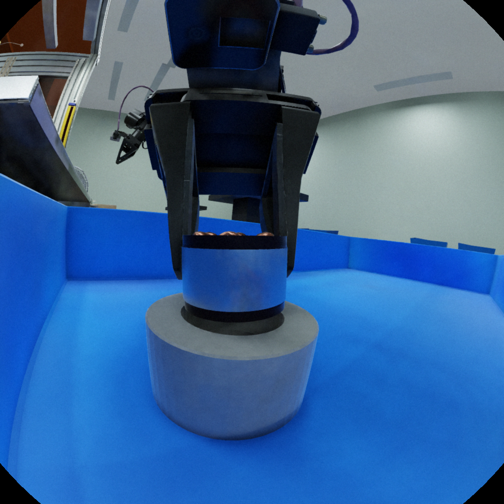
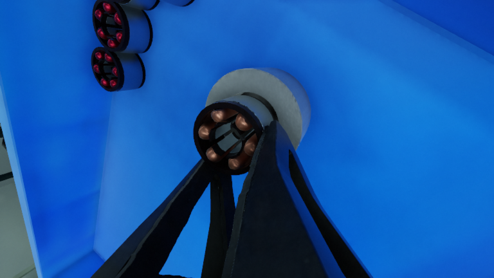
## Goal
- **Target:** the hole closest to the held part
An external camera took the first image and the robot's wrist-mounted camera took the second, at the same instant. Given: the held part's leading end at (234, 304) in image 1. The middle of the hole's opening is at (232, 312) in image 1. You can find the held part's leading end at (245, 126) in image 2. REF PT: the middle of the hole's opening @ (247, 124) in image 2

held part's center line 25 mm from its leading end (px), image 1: (234, 232)
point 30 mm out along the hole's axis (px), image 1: (239, 227)
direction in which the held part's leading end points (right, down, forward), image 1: [-0.01, 1.00, 0.07]
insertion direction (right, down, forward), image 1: [-0.09, 0.99, 0.08]
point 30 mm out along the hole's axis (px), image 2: (219, 142)
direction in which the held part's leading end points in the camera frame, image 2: [0.35, -0.32, 0.88]
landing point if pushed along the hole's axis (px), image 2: (247, 125)
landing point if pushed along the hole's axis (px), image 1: (233, 312)

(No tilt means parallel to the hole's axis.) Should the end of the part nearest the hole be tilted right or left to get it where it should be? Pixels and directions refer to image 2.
right

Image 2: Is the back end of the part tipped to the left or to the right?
right

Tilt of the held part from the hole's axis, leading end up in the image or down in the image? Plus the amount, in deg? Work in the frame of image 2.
down, 1°
